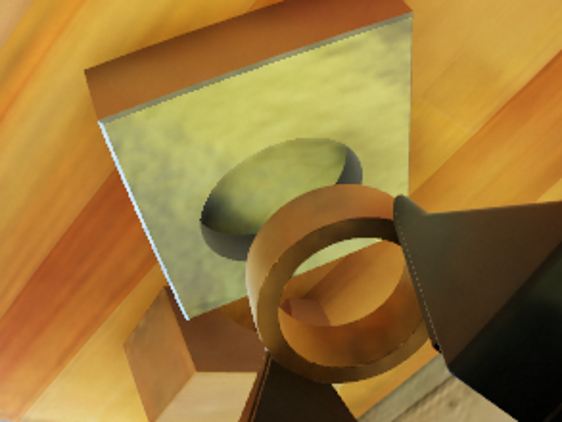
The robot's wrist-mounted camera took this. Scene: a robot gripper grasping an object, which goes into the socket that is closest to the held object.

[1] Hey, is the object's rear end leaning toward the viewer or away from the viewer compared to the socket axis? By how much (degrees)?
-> 25.2 degrees toward

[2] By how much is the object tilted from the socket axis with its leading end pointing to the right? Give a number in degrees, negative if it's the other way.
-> +2.4

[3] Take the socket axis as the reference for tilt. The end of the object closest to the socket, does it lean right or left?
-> It leans right.

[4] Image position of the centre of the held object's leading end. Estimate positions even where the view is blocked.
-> [337, 267]

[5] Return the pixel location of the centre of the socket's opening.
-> [283, 204]

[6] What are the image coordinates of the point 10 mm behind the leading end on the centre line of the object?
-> [348, 292]

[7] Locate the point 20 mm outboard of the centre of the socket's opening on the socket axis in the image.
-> [318, 269]

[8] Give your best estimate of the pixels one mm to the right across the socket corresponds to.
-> 4.3

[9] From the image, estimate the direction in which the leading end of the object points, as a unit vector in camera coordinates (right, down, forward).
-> [-0.27, -0.41, 0.87]

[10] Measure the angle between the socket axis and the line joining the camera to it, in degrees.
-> 52.9

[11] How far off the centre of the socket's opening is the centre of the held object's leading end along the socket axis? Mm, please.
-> 22 mm

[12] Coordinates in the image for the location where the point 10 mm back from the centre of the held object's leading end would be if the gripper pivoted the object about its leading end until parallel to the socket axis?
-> [357, 303]

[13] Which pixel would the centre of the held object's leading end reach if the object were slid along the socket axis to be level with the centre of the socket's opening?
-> [297, 195]

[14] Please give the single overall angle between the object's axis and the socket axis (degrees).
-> 25.3
